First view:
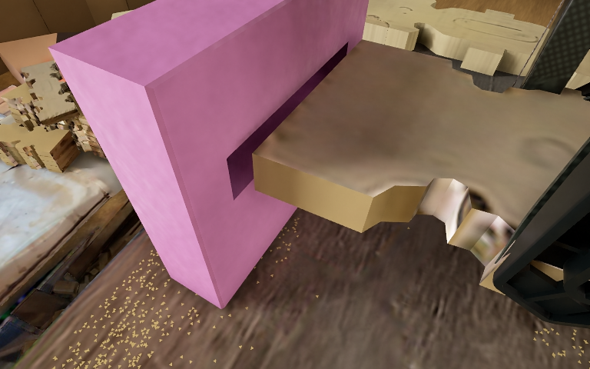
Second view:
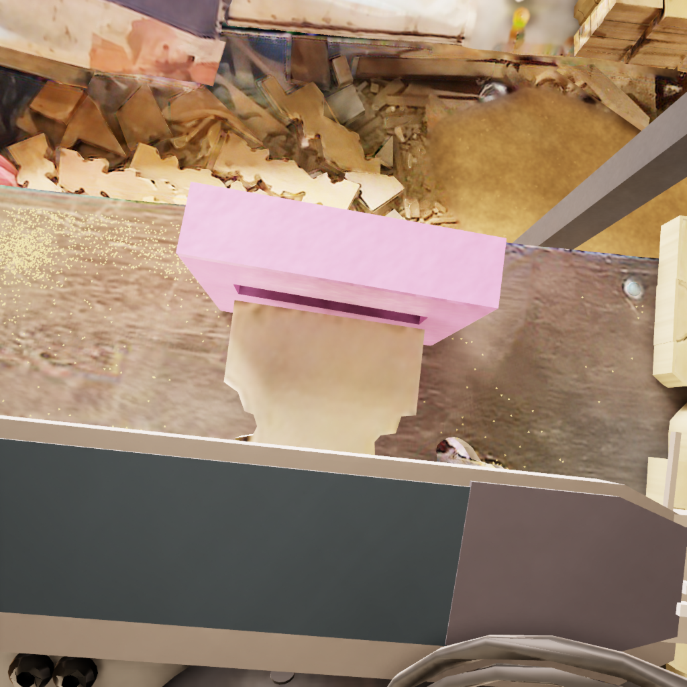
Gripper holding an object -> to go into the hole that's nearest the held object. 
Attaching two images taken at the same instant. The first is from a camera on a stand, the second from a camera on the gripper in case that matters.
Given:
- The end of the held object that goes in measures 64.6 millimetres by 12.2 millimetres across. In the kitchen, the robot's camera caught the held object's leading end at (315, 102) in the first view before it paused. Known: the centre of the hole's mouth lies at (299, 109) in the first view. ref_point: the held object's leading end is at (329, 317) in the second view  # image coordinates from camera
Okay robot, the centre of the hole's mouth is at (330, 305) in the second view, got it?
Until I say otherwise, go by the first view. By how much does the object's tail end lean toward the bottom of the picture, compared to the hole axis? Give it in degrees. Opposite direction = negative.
-1
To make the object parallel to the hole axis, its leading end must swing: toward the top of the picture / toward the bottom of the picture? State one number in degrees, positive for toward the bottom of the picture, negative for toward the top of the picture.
-1
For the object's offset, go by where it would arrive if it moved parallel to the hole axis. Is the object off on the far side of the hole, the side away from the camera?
No
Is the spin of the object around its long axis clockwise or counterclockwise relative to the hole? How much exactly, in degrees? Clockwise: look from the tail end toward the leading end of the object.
0°
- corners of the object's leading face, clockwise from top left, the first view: (360, 38), (355, 72), (254, 189), (250, 152)
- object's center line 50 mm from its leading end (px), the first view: (502, 164)
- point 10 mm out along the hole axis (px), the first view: (329, 120)
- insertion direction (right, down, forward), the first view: [-0.87, -0.39, 0.32]
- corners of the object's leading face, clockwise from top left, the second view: (234, 298), (424, 328), (417, 334), (238, 306)
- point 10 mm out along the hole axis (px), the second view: (326, 332)
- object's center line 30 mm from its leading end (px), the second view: (316, 403)
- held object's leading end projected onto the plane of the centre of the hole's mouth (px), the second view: (332, 303)
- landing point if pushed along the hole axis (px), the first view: (300, 97)
